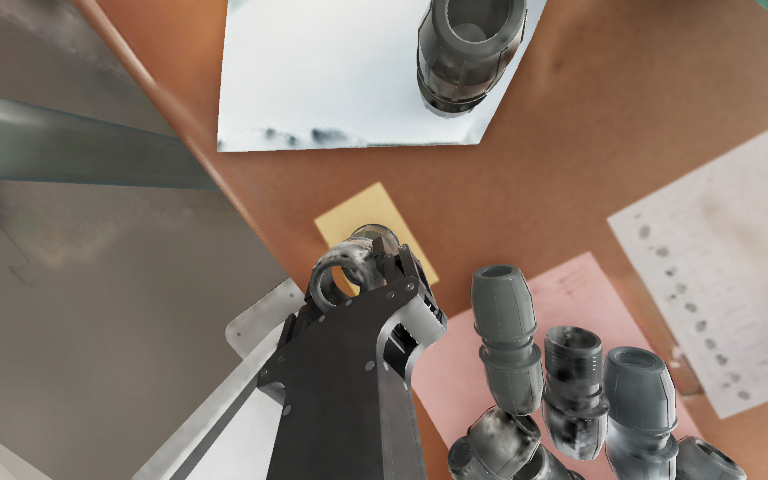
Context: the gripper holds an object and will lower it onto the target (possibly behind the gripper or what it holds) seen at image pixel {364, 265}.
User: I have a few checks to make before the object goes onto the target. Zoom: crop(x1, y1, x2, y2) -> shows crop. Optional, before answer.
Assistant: crop(310, 220, 410, 320)
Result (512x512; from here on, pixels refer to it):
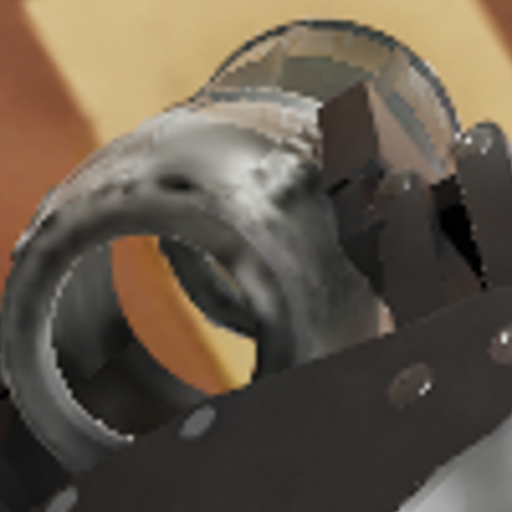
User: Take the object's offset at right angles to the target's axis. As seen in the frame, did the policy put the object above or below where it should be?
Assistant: Below
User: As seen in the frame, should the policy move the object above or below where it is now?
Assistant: Above
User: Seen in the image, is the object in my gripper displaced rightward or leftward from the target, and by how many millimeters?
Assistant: Leftward, 2.3 mm
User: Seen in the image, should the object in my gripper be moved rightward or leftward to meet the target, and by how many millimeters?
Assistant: Rightward, 2.3 mm
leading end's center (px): (252, 259)
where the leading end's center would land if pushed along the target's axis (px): (262, 243)
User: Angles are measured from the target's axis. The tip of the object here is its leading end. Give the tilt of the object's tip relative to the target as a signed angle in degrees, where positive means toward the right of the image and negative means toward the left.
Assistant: +3°
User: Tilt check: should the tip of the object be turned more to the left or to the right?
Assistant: left
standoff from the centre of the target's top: 7.3 mm
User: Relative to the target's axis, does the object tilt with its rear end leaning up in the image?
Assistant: yes
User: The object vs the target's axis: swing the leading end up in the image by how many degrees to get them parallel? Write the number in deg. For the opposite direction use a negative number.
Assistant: 6
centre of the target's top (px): (278, 232)
